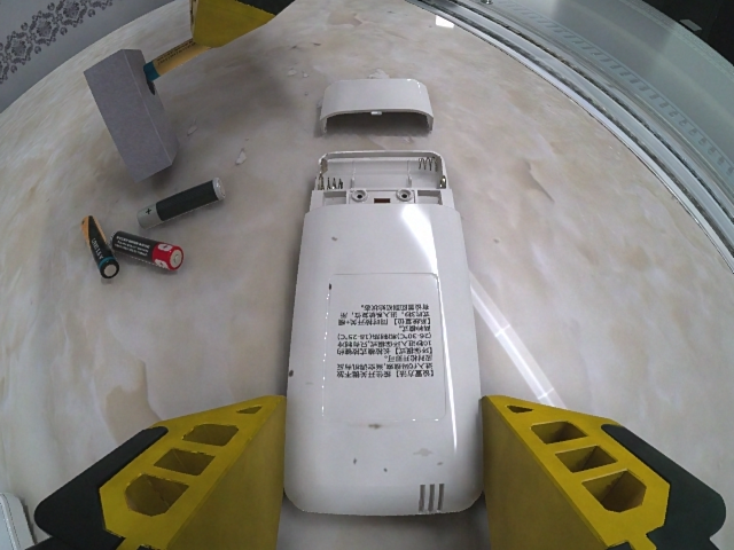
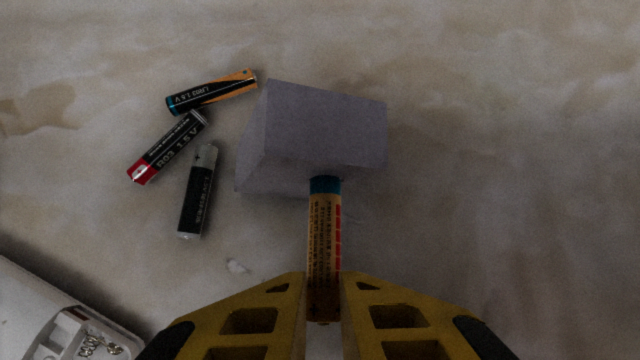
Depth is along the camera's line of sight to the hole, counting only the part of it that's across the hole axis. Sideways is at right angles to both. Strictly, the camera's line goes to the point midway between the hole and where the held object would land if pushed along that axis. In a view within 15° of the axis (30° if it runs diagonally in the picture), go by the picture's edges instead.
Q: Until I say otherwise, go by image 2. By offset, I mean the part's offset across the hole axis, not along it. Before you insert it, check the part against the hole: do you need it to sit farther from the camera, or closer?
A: Farther
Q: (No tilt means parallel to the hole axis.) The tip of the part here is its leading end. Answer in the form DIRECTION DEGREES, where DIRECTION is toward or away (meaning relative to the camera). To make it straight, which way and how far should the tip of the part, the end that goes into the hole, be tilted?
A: toward 5
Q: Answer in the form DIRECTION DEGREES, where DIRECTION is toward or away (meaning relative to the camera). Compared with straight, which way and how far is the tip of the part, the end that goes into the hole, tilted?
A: away 5
